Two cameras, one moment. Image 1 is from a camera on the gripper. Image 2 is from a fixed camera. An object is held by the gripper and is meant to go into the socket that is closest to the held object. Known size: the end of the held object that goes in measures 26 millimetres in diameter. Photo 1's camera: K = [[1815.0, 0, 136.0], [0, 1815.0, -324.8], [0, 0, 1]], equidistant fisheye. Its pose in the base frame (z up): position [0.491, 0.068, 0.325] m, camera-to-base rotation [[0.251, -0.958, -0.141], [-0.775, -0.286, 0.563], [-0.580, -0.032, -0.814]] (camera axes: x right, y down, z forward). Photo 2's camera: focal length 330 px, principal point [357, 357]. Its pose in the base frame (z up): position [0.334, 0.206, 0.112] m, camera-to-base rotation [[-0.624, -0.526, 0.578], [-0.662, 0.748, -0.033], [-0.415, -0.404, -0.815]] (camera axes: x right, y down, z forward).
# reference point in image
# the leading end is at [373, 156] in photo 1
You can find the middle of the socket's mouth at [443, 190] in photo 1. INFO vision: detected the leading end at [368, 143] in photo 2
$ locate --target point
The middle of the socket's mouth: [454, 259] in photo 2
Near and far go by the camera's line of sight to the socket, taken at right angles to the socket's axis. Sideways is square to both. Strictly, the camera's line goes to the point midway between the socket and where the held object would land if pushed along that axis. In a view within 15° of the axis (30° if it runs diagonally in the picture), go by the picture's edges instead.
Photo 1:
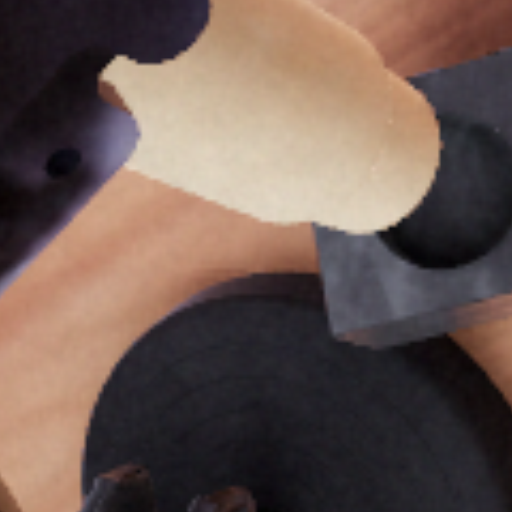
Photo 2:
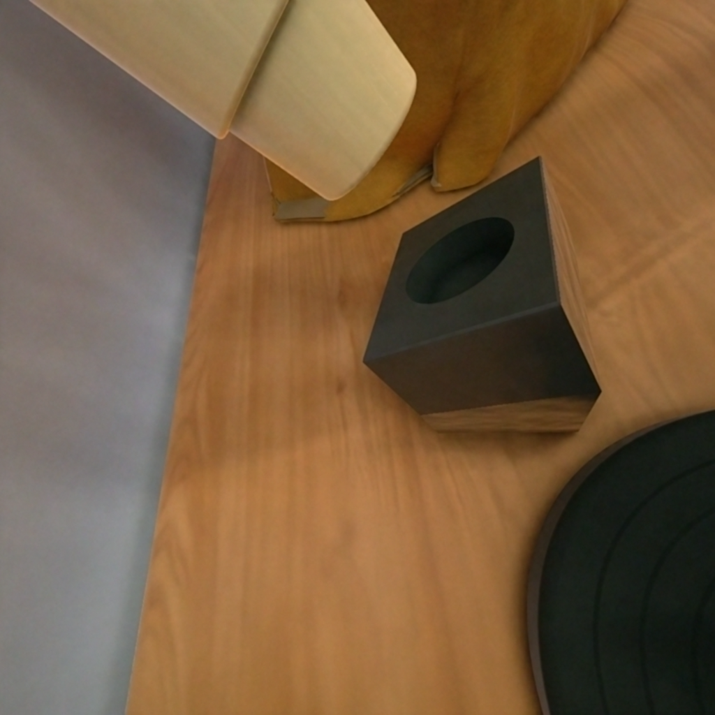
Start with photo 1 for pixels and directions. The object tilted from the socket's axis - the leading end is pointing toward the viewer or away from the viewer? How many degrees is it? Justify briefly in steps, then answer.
If it were straight, the object would be seen about 21° from end-on
It's seen about 35° from end-on
Its tail end leans 35 - 21 = 14° away from the viewer, so its leading end points toward the viewer
So: Toward, 14°
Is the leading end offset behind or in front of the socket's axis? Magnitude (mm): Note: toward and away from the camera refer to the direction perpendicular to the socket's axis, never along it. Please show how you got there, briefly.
Photo 1: leading end at [373, 156], socket at [443, 190]
Photo 2: leading end at [368, 143], socket at [454, 259]
Let g be the gap along the axis, d the offset away from photo 1's camera, and s the offset downward in photo 1
s ≈ 0.7 mm
In photo 1 it looks 12.3 mm out along the axis: 0.33 g + 0.95 d = 12.3
In photo 2 it looks 27.1 mm out along the axis: 0.87 g - 0.21 d - 0.44 s = 27.1
Solving: g = 31.9 mm, d = 1.8 mm
So: Behind, 1.8 mm
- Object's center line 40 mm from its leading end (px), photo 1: [227, 84]
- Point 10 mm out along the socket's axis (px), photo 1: [426, 181]
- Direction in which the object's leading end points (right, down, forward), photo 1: [0.61, 0.45, 0.66]
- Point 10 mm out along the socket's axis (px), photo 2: [433, 226]
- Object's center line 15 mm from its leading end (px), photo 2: [300, 76]
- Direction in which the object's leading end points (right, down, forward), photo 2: [0.76, 0.39, 0.53]
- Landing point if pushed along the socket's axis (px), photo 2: [450, 266]
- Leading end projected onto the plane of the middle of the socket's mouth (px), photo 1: [431, 189]
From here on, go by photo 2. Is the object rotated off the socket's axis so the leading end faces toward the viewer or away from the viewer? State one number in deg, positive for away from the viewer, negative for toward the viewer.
7
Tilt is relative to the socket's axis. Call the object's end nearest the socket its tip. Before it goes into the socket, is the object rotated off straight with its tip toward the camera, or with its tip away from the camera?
It's rotated with its tip away from the camera.
